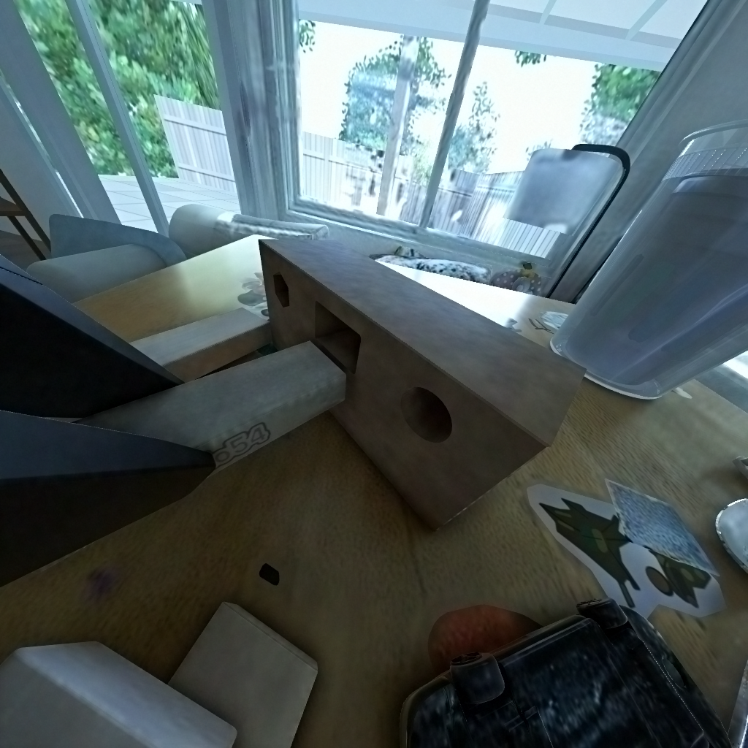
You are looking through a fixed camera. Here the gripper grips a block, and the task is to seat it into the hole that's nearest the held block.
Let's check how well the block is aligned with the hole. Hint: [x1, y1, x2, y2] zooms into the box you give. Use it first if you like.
[90, 180, 420, 510]
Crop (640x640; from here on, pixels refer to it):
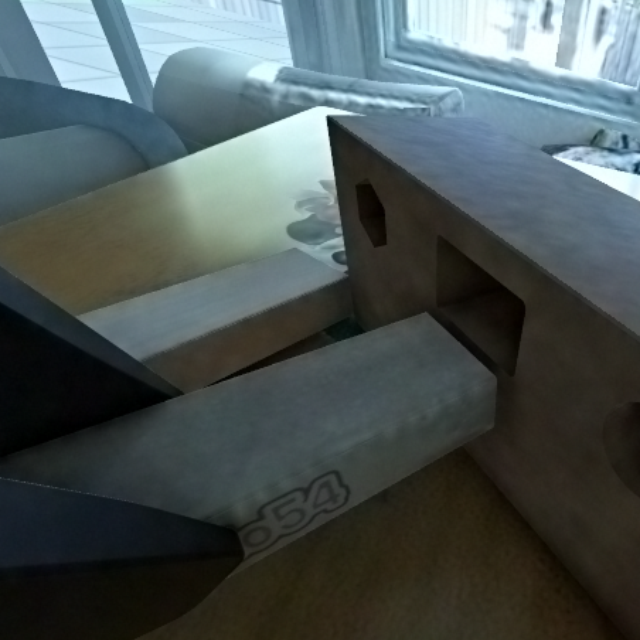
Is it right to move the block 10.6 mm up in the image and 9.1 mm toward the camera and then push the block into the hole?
No. Tilt the block's tail end 3° up in the image, pivoting on its leading end. Then make that move, and slide it straight in.
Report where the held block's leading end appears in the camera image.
(459, 368)
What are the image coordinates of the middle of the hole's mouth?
(474, 305)
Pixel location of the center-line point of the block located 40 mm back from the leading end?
(235, 469)
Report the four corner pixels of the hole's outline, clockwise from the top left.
(436, 232), (526, 303), (513, 379), (436, 306)
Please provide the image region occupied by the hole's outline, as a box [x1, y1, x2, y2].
[436, 232, 526, 379]
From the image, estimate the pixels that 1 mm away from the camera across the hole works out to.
2.7
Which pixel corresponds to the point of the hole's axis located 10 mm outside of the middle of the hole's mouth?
(426, 319)
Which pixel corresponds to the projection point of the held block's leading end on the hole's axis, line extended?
(460, 309)
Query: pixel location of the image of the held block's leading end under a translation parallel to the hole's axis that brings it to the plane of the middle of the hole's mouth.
(472, 363)
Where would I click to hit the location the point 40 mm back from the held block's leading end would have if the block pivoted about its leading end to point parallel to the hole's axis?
(229, 458)
